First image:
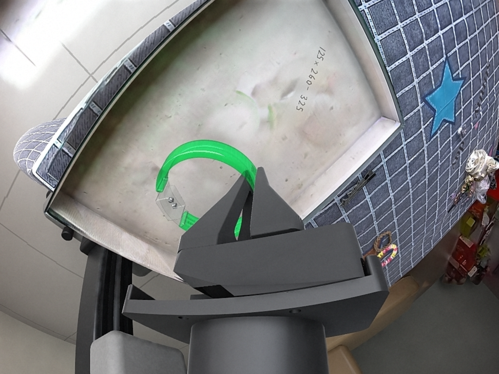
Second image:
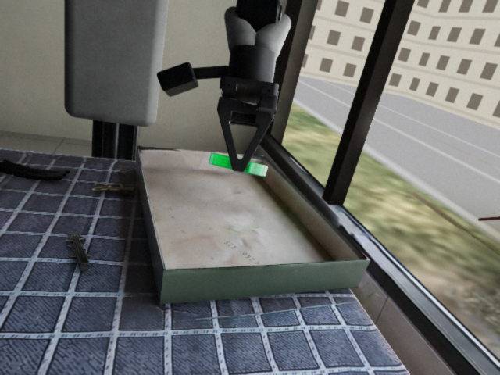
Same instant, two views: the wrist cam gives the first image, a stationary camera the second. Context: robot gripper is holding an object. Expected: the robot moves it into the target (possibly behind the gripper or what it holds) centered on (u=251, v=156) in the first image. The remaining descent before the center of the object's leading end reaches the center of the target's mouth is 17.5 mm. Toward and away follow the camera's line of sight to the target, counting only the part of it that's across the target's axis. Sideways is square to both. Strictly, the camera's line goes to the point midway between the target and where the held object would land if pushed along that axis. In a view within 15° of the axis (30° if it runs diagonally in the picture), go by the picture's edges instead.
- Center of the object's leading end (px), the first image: (211, 188)
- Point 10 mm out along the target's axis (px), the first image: (255, 161)
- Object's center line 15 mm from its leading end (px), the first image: (208, 202)
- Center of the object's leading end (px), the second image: (237, 170)
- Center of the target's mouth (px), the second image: (232, 193)
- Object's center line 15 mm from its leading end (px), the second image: (239, 159)
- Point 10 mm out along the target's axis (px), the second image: (233, 186)
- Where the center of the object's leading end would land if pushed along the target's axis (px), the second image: (234, 182)
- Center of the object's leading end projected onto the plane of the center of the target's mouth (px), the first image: (207, 176)
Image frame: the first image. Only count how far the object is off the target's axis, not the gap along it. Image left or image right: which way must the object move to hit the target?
Image right
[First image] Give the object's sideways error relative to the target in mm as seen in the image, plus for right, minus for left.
-37.0 mm
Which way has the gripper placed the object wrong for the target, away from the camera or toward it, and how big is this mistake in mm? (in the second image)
Away from the camera, 37.1 mm.
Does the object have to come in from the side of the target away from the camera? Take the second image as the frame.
Yes
